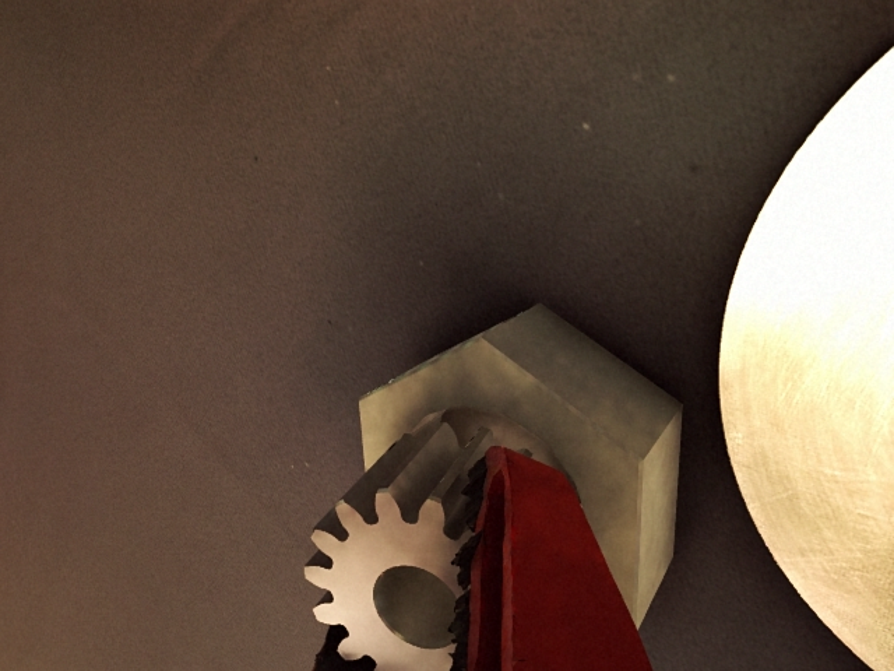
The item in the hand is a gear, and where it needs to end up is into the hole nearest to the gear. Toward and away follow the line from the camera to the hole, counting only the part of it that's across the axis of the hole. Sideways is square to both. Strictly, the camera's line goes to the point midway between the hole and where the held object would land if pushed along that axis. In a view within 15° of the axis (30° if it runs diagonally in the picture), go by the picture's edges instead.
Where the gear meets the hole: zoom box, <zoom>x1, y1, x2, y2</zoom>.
<zoom>290, 250, 710, 670</zoom>
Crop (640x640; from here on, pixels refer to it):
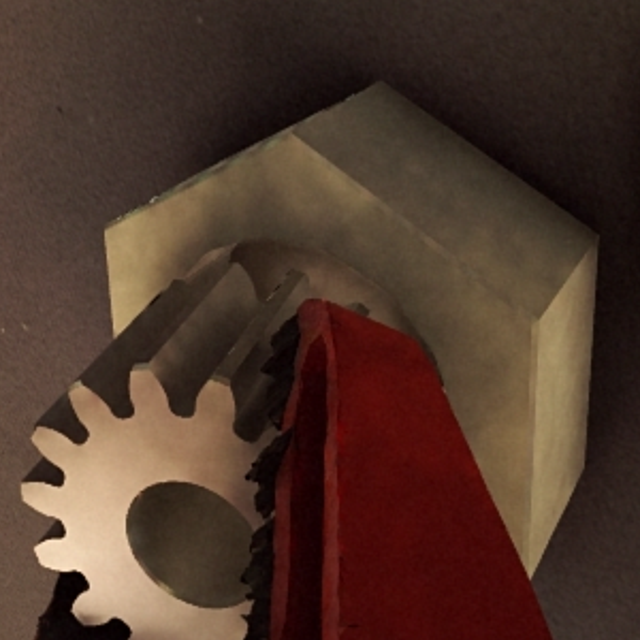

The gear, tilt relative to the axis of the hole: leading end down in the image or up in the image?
Up

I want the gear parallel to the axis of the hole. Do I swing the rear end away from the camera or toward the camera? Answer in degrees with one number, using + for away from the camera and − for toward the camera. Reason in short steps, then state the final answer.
Leading end at (272, 414)
20 mm back along its center line: (212, 513)
If it were straight, that would be at (181, 503)
The difference has a component of 13.7 px toward the camera
At about 5.95 px/mm, that's 13.7 / 5.95 = 2.3 mm
Its rear end leans asin(2.3 / 20) = 7° that way, so its leading end points away from the camera
Answer: 7

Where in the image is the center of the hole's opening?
(296, 393)

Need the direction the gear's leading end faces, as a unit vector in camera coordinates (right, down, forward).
[0.36, -0.30, 0.88]

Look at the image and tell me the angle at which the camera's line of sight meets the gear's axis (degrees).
39°

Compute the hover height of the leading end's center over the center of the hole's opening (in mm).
5.8 mm

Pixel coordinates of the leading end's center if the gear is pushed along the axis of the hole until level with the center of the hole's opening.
(294, 392)

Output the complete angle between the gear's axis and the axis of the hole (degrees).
11°
